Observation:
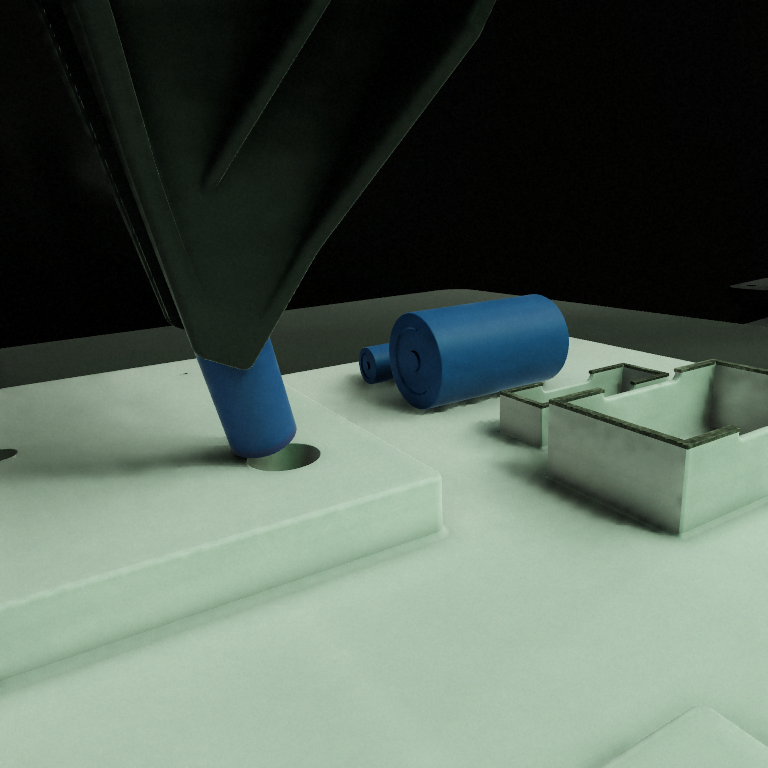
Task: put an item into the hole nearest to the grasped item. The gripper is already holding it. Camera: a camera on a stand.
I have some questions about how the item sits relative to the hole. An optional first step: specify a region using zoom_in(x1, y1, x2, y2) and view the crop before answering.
zoom_in(180, 350, 360, 530)
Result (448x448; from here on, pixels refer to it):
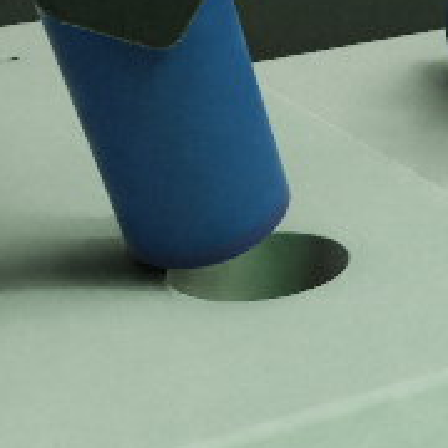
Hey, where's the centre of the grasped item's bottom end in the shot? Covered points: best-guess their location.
[208, 216]
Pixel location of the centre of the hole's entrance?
[258, 264]
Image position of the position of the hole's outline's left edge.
[166, 274]
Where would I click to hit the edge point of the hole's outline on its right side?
[348, 253]
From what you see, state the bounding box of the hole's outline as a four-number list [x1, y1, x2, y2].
[166, 231, 347, 300]
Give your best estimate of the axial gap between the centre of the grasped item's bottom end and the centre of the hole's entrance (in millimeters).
4
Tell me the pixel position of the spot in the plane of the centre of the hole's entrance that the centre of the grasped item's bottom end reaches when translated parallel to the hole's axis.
[213, 256]
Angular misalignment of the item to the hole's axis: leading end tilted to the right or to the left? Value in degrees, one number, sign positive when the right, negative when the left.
+10
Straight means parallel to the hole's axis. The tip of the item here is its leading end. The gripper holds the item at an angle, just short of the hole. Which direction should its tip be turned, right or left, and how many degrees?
Left, 10 degrees
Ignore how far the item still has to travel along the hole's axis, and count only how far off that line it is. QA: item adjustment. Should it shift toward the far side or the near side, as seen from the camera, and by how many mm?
Near side, 3 mm
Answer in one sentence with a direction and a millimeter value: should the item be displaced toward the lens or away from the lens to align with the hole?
It should be displaced 3 mm toward the lens.
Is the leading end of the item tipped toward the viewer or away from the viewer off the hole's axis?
away
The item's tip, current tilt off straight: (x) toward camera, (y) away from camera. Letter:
y
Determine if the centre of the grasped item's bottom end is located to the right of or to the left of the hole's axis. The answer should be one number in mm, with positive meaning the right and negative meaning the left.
-4
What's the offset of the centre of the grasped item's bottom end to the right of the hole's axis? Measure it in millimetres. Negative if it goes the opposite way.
-4
